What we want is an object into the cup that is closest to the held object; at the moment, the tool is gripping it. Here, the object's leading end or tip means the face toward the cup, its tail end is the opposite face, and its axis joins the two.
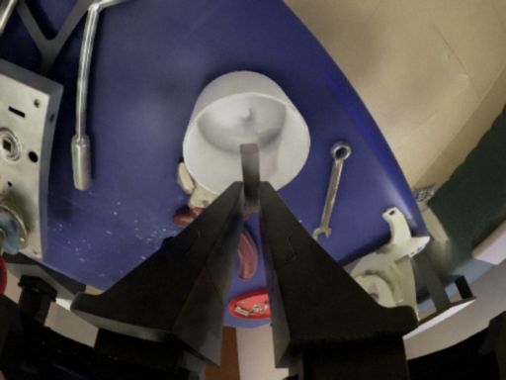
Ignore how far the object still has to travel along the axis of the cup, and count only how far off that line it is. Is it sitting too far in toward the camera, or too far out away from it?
Too far in toward the camera

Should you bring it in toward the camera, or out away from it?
Out away from it

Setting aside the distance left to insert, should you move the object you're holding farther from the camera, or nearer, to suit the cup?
Farther
